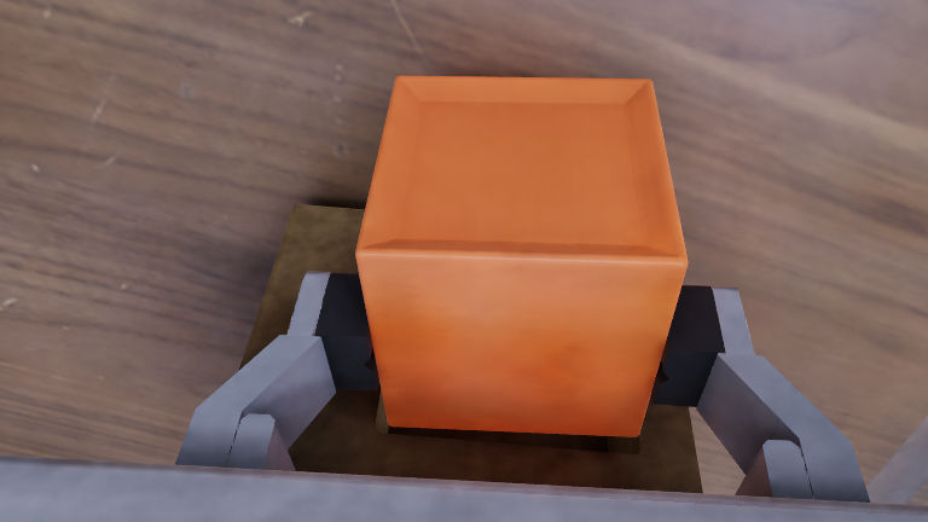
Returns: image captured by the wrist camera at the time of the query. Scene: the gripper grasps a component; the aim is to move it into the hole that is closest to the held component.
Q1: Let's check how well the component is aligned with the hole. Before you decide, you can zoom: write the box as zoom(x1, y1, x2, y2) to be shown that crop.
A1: zoom(250, 10, 750, 510)
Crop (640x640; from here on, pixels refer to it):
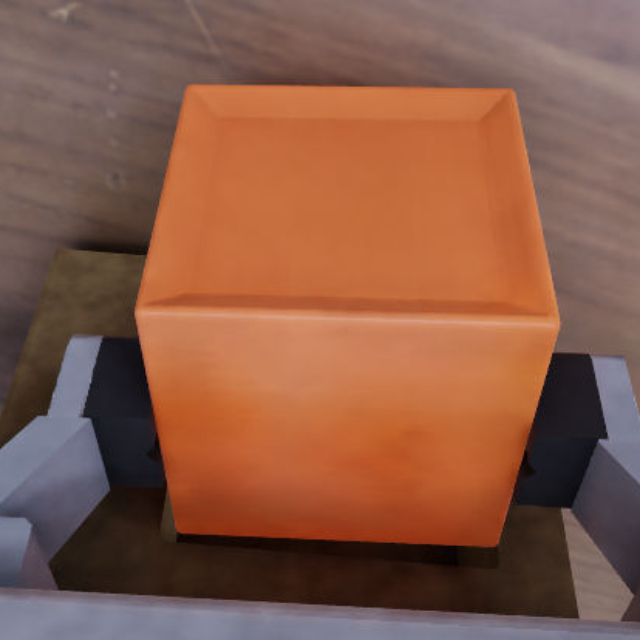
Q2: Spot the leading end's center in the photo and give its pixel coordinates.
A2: [338, 416]
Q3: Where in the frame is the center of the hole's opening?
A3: [332, 420]
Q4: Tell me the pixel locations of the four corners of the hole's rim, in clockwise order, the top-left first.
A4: [198, 301], [473, 324], [500, 570], [158, 540]
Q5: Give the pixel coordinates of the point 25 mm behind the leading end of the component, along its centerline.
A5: [341, 324]
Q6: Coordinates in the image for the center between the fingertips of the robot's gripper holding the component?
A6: [341, 363]
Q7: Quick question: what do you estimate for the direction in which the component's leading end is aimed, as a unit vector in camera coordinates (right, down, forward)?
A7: [0.03, 0.69, 0.73]
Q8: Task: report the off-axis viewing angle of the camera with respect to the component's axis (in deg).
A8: 37.6
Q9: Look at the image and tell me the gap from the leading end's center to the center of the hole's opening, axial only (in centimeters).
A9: 0.53
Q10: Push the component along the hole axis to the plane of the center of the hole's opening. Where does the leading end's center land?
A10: [335, 433]
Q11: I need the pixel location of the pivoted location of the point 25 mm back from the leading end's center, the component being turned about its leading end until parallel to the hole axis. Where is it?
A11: [353, 324]
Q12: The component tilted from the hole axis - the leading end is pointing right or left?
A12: right
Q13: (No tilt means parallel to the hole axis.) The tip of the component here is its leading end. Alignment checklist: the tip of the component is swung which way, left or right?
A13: right
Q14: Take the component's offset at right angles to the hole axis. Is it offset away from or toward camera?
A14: Toward
